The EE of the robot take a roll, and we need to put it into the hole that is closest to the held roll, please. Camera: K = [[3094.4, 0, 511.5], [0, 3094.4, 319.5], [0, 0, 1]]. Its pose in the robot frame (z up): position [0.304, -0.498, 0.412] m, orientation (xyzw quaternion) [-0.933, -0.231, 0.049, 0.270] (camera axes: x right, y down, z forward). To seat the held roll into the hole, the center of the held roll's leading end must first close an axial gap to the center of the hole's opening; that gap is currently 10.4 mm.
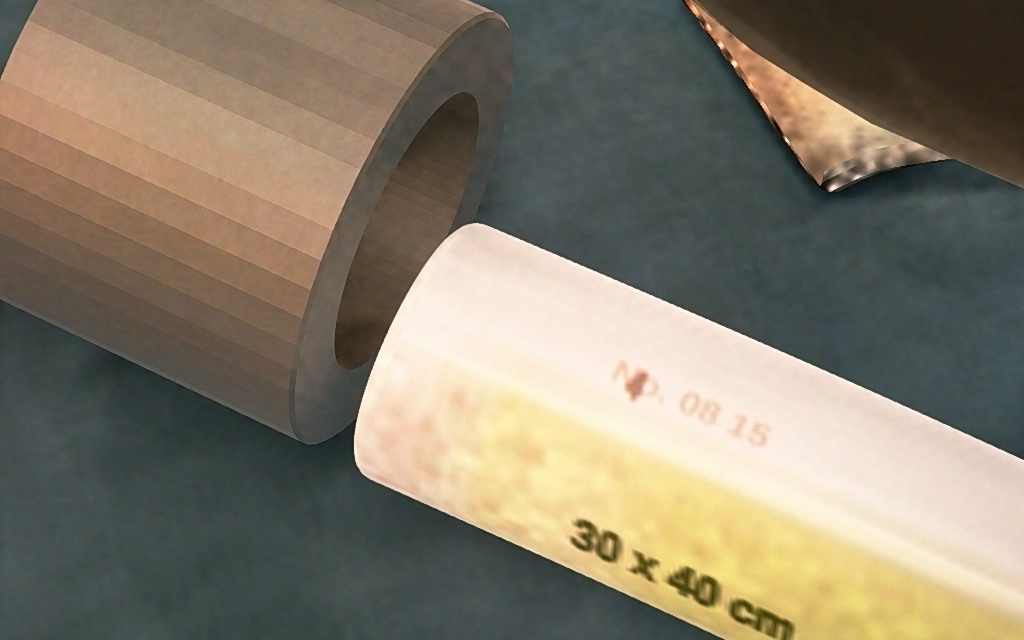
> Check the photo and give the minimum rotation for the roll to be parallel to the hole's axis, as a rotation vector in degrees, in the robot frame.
[0, -1, -1]
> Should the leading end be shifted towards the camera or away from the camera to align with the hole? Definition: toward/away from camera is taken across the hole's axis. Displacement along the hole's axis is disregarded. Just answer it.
Away
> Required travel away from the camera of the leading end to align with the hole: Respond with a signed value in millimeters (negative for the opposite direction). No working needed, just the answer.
+11.4
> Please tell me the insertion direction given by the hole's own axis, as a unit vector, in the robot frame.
[-1.00, 0.00, 0.00]
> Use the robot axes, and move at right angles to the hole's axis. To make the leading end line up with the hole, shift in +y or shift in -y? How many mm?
17.9 mm +y
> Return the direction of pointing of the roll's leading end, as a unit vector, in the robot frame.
[-1.00, -0.01, 0.01]
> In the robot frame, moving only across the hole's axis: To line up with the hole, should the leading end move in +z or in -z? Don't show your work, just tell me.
-z
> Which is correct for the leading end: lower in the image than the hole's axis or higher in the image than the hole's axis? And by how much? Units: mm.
14.2 mm lower
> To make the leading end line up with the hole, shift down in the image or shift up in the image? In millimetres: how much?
14.2 mm up
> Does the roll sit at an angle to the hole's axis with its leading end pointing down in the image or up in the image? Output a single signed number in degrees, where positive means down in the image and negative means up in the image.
0
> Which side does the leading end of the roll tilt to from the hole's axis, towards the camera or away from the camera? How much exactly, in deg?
1° towards
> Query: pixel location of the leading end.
[413, 345]
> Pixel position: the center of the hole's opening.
[408, 231]
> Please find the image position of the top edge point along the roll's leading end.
[469, 219]
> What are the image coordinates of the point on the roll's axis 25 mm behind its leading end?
[575, 419]
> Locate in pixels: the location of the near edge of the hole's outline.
[371, 212]
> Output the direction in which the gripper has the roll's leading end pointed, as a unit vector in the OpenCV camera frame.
[-0.89, -0.40, 0.20]
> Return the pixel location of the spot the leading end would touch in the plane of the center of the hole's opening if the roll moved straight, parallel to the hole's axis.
[347, 314]
